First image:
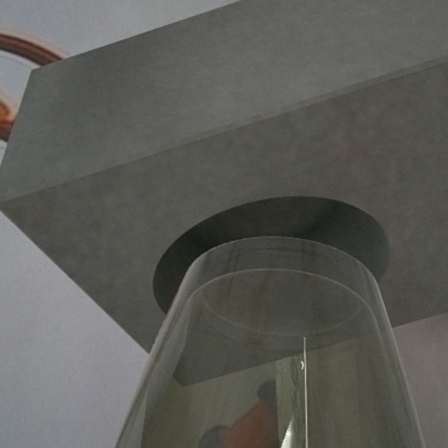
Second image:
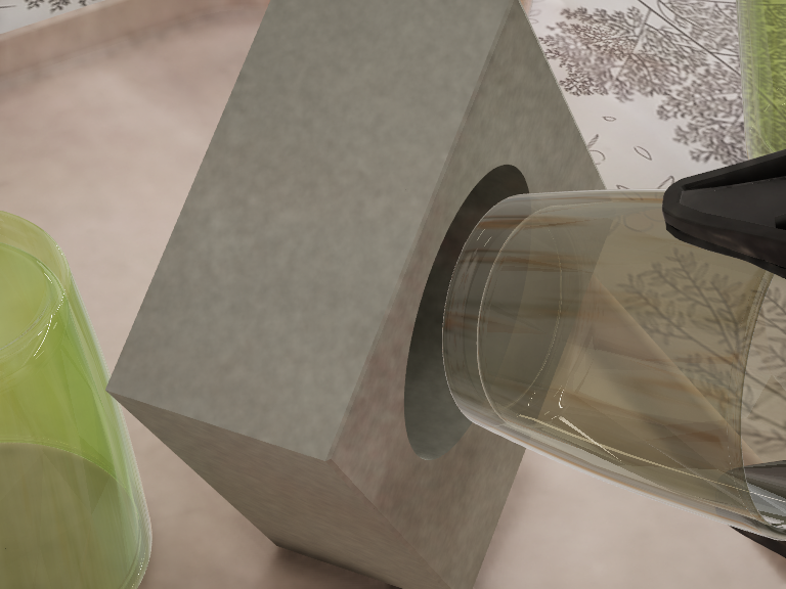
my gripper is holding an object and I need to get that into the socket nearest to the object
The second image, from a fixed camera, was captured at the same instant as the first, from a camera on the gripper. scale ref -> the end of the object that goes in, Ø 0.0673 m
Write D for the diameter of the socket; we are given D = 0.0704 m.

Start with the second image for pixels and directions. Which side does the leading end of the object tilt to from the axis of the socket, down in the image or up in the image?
Down
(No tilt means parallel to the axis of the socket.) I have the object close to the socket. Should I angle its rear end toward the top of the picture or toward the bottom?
Bottom
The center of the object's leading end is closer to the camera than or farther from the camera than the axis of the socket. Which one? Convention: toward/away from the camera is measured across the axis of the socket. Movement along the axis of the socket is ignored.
Farther
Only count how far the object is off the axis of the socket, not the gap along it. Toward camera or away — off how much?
2.2 mm away from the camera.
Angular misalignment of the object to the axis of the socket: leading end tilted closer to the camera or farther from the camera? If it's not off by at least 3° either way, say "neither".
Farther
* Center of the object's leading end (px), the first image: (280, 292)
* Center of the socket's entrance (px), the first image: (274, 278)
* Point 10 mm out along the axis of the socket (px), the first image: (280, 308)
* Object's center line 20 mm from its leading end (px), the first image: (276, 361)
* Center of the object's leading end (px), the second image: (504, 310)
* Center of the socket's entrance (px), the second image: (470, 313)
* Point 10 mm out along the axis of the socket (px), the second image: (510, 324)
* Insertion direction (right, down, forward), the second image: [-0.90, -0.27, 0.34]
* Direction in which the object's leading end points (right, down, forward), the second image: [-0.83, -0.15, 0.54]
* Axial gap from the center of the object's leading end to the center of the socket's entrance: 7.0 mm
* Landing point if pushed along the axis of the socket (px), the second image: (476, 302)
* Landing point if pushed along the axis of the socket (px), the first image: (276, 271)
